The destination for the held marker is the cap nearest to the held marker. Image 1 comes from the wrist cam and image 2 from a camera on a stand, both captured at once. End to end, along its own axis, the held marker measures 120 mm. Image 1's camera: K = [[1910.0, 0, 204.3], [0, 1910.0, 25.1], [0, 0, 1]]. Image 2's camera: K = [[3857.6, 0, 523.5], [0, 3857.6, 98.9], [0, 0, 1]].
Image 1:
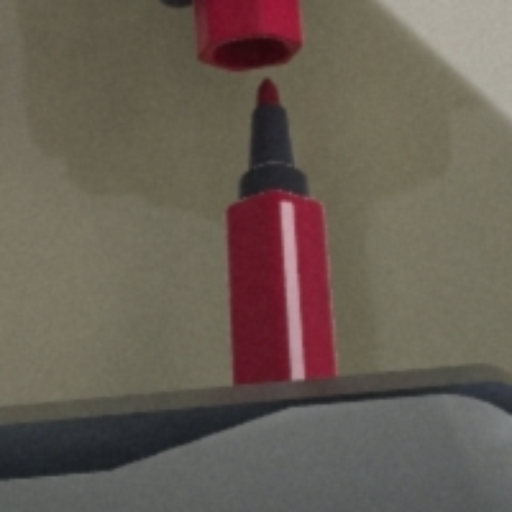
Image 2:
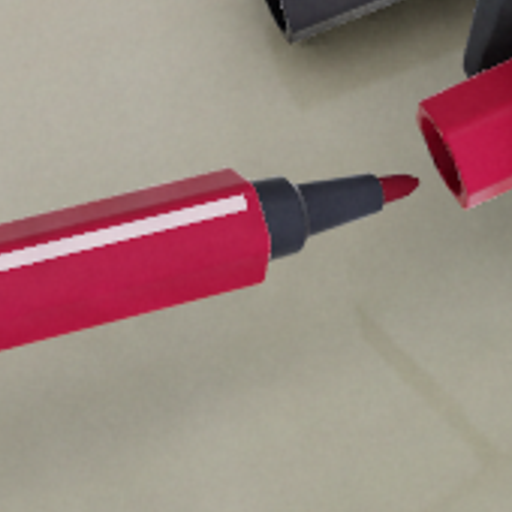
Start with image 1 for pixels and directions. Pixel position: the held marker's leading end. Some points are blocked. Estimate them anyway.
(266, 78)
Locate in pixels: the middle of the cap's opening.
(250, 53)
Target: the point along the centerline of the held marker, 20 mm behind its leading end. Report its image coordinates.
(276, 238)
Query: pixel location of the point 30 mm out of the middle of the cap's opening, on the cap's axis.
(273, 328)
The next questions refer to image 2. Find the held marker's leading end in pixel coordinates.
(420, 180)
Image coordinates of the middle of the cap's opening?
(441, 156)
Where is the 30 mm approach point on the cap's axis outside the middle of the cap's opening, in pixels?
(150, 291)
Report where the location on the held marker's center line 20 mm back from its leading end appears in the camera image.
(223, 230)
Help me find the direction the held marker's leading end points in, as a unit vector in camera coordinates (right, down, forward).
[0.88, -0.22, 0.41]
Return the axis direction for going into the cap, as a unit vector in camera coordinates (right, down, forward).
[0.89, -0.41, 0.22]
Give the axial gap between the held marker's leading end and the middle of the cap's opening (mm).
3 mm
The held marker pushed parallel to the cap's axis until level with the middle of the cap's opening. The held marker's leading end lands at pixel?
(448, 167)
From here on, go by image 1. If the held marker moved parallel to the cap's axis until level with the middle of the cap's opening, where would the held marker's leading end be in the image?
(264, 51)
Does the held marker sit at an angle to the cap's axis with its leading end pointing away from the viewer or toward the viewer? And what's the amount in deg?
away, 15.7°
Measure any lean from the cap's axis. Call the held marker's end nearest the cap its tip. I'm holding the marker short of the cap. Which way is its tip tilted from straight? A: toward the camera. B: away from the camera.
B
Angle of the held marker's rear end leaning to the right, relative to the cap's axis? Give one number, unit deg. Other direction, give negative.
-1.2
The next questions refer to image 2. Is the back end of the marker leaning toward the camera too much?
Yes
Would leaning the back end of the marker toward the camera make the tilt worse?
Yes
